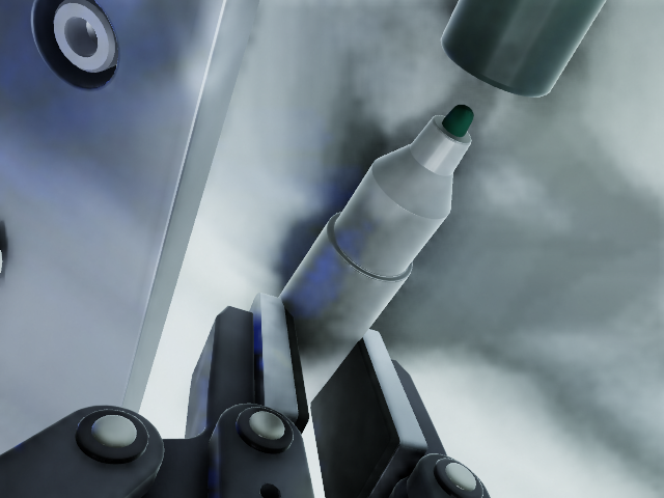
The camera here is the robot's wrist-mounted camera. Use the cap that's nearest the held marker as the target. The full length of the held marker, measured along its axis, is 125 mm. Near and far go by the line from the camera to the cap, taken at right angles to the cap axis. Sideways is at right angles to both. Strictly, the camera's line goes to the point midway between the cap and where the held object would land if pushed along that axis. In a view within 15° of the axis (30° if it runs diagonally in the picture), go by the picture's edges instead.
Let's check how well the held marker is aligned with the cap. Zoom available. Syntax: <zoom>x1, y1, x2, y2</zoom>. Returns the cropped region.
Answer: <zoom>280, 0, 590, 310</zoom>
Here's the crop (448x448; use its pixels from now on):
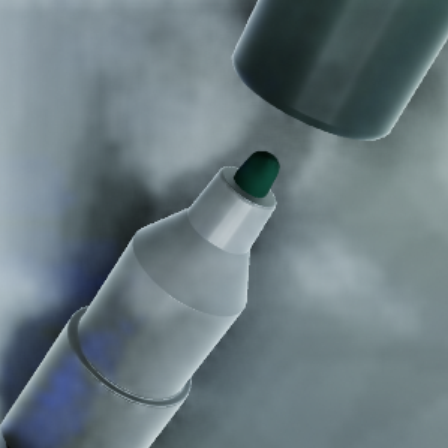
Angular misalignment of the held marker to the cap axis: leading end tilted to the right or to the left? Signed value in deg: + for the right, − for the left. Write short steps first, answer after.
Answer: Leading end at [271, 155]
30 mm back along its center line: [131, 352]
If it were straight, that would be at [158, 366]
The difference has a component of 29.7 px to the left
At about 8.15 px/mm, that's 29.7 / 8.15 = 3.6 mm
Its rear end leans asin(3.6 / 30) = 7° that way, so its leading end points to the right
So: 7
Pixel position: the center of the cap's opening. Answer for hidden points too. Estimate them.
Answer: [309, 95]
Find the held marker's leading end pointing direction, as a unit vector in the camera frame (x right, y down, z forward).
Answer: [0.44, -0.67, -0.60]
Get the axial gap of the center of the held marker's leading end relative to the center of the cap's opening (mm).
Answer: 7.0 mm
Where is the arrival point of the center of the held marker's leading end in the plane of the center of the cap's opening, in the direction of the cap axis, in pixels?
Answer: [304, 93]
